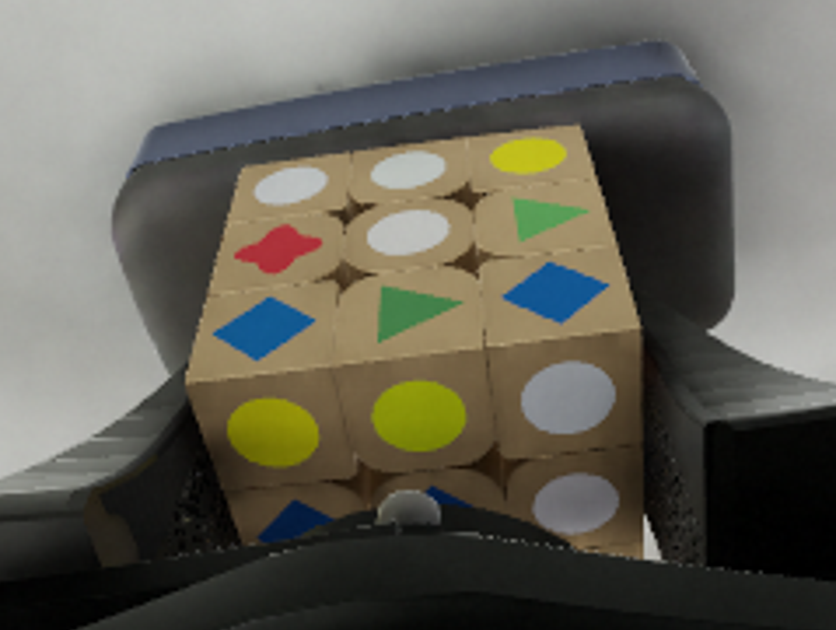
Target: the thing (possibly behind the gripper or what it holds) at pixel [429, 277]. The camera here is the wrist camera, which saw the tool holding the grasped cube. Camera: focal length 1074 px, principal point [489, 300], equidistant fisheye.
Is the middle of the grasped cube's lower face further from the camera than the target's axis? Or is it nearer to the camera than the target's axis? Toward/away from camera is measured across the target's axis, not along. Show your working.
Leading end at [431, 285], target at [429, 277]
Gap along the axis ≈ 5.6 mm
Pushed straight on, it lands at [430, 266]
Its miss has a component of 11.0 px nearer to the camera
Scale that way ≈ 4.4 px/mm
Offset = 11.0 / 4.4 = 2.5 mm
Answer: Nearer

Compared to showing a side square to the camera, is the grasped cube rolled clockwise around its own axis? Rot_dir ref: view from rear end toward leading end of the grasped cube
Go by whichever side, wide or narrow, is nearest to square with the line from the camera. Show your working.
Across its leading end, its midline runs from [276, 304] to [589, 267]
Square to the camera, that would run from [273, 288] to [589, 283]
So it's rolled about 7° anticlockwise
Answer: No

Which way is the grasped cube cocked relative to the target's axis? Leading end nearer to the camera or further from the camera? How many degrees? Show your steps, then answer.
If it were straight, the grasped cube would be seen about 39° from end-on
It's seen about 34° from end-on
Its rear end leans 39 - 34 = 5° nearer to the camera, so its leading end points further from the camera
Answer: Further, 5°

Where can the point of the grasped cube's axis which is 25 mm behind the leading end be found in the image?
[432, 375]

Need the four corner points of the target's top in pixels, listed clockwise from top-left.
[97, 217], [726, 107], [729, 332], [189, 418]

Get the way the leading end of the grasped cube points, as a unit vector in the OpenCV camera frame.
[-0.05, -0.57, 0.82]

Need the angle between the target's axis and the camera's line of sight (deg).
38°

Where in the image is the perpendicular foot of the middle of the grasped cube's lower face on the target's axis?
[430, 296]

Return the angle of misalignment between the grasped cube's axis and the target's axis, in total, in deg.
5°
